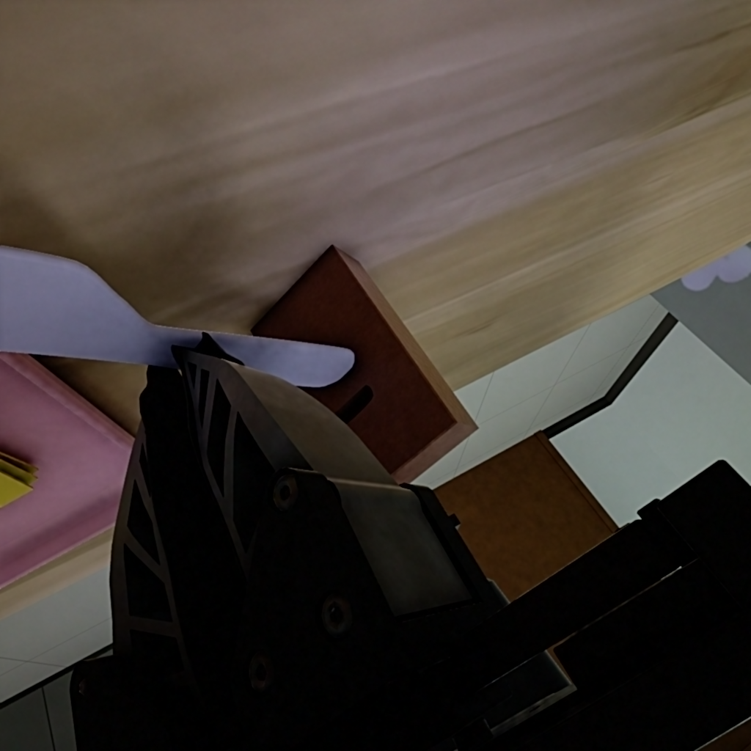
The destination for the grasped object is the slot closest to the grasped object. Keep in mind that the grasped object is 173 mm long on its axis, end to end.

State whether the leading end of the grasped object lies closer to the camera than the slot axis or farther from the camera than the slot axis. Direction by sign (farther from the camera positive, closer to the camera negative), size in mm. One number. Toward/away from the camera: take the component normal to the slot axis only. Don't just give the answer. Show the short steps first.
Leading end at (344, 371), slot at (349, 410)
Gap along the axis ≈ 2.3 mm
Pushed straight in, it lands at (348, 372)
Its miss has a component of 11.0 px farther from the camera
Scale that way ≈ 2.18 px/mm
Offset = 11.0 / 2.18 = 5.0 mm
Answer: 5.0
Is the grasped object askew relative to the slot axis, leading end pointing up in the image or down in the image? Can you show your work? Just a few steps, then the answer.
Leading end at (344, 371)
50 mm back along its center line: (253, 357)
If it were straight, that would be at (247, 340)
The difference has a component of 14.3 px down in the image
At about 3.43 px/mm, that's 14.3 / 3.43 = 4.2 mm
Its rear end leans asin(4.2 / 50) = 5° that way, so its leading end points up in the image
Answer: up
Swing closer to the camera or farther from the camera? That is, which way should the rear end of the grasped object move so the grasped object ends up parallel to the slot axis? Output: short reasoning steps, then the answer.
If it were straight, the grasped object would be seen about 37° from end-on
It's seen about 32° from end-on
Its rear end leans 37 - 32 = 5° closer to the camera, so its leading end points farther from the camera
Answer: farther
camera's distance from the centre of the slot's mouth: 19.6 cm
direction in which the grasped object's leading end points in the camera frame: [0.48, 0.08, 0.87]
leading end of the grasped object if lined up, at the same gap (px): (345, 409)
